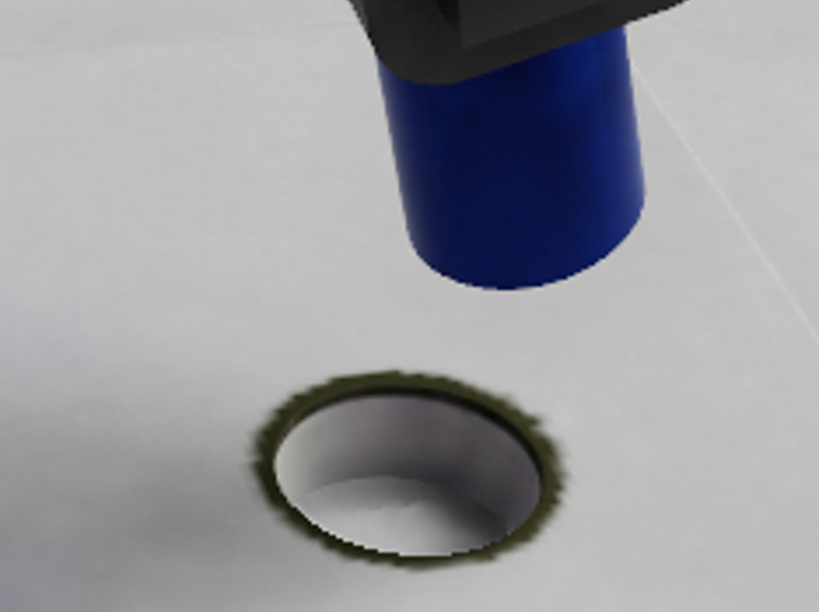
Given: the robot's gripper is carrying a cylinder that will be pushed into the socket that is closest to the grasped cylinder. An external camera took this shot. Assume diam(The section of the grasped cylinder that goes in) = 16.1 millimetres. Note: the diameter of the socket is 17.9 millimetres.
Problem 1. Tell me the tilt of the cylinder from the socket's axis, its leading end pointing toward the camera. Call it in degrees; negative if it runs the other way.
-9
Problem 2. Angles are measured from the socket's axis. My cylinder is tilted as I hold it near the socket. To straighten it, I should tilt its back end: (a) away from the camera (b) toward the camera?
a
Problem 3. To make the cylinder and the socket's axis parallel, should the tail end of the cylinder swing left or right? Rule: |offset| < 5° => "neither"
Right
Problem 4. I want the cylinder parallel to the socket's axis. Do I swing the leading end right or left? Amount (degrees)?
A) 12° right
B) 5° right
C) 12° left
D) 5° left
C
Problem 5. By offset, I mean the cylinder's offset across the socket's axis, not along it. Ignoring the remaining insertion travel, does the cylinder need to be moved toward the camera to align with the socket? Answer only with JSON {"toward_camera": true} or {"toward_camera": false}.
{"toward_camera": true}
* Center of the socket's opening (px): (408, 466)
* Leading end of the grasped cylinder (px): (527, 212)
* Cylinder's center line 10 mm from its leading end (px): (508, 95)
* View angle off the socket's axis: 51°
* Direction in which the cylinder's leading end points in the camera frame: [0.17, 0.77, 0.61]
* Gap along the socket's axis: 21 mm
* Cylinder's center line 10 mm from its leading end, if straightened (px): (542, 82)
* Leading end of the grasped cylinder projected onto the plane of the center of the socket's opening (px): (496, 466)
